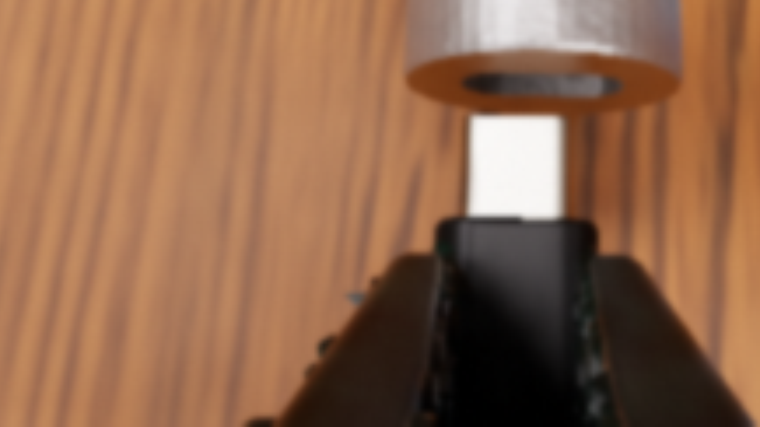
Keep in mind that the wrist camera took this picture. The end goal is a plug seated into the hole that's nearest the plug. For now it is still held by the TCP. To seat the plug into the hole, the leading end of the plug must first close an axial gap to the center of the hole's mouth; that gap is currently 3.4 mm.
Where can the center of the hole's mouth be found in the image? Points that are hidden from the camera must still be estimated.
(542, 85)
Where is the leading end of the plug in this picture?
(517, 118)
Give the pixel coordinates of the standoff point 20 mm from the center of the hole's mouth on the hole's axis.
(539, 359)
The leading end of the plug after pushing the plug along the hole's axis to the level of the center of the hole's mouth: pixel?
(518, 74)
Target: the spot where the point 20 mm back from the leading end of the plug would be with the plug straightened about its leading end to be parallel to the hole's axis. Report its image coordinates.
(512, 408)
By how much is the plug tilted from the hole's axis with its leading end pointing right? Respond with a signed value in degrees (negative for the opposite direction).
0
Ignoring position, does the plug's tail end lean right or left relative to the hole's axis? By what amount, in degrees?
0 deg
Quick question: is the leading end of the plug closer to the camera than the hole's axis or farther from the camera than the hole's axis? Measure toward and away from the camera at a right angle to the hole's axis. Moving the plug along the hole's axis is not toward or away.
Closer
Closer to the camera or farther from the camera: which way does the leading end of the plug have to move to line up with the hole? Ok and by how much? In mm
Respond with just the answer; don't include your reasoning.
Farther, 3 mm
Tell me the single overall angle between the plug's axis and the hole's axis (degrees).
2 deg
